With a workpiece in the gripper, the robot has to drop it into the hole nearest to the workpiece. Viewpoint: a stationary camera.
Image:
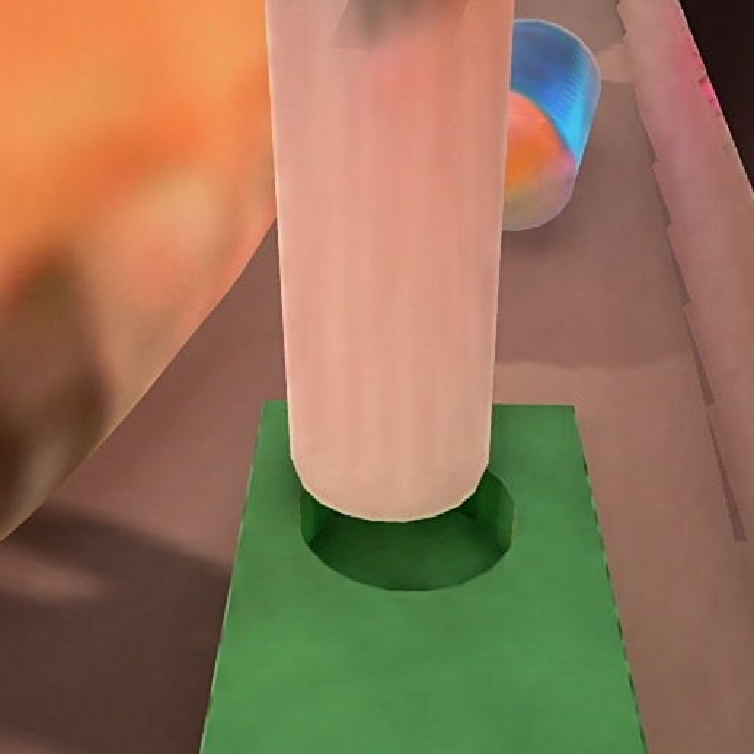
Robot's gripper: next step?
Tilt the workpiece's top 5 deg to the near side, pivoting on its bottom. Move the workpiece 3.1 mm right and 10.3 mm to the near side. Then guide it straight in.
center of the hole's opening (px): [407, 511]
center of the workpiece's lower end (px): [389, 466]
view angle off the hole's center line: 50 deg
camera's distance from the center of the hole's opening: 18.4 cm
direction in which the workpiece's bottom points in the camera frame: [0.01, 0.84, 0.54]
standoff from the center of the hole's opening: 1.3 mm
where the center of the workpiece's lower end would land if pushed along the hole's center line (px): [389, 472]
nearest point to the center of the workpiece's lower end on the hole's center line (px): [407, 505]
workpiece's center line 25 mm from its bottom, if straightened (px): [391, 340]
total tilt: 5 deg
